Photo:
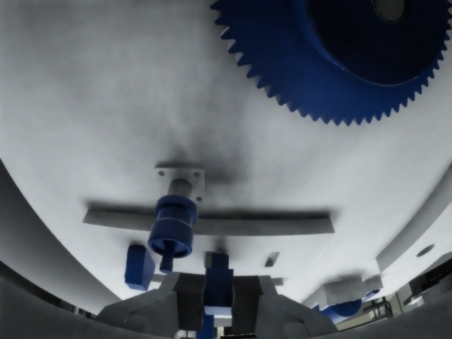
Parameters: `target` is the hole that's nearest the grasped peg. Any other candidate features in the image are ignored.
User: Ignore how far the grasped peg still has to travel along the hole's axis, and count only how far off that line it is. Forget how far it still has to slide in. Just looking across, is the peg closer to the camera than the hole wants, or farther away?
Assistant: closer
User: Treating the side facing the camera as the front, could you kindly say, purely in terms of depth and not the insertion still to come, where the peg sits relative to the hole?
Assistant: In front of it
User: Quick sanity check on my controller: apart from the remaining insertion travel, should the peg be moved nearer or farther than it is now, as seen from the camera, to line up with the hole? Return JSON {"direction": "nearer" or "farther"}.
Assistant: {"direction": "farther"}
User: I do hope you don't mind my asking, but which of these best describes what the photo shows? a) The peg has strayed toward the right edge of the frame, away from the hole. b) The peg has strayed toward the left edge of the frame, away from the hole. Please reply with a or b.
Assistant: a
